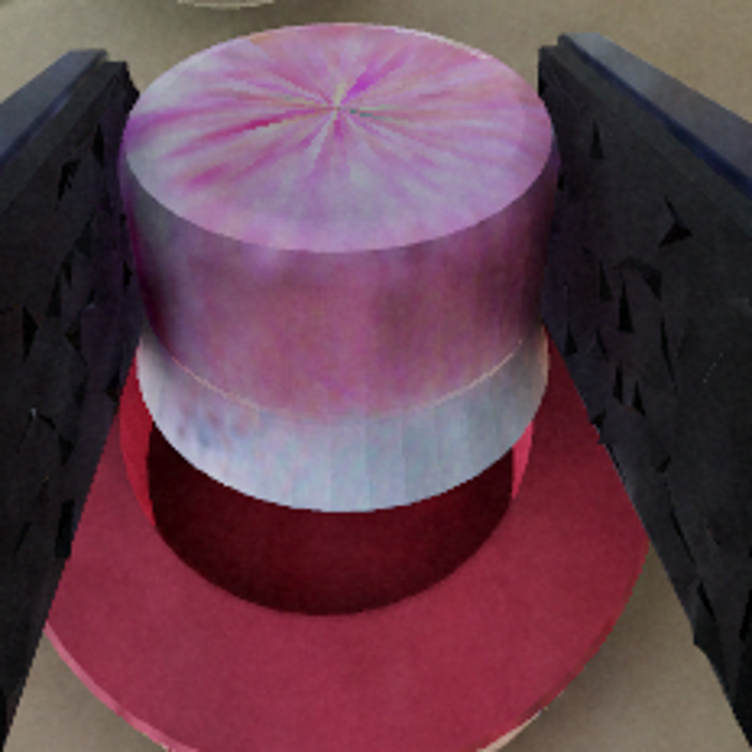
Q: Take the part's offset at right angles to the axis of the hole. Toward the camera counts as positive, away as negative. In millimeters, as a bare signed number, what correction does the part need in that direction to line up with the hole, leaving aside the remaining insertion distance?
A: 1.8
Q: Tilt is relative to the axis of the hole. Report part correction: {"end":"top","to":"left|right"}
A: {"end":"top","to":"left"}
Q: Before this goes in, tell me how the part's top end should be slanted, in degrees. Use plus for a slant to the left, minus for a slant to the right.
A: +1.7°
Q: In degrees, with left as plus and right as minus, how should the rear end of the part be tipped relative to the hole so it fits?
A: +1.7°
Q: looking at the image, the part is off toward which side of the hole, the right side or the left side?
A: the right side
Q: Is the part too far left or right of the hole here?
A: right
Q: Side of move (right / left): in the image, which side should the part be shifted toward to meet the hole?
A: Left
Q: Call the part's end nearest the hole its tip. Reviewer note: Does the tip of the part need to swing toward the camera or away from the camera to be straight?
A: The tip needs to swing 19.2° away from the camera.
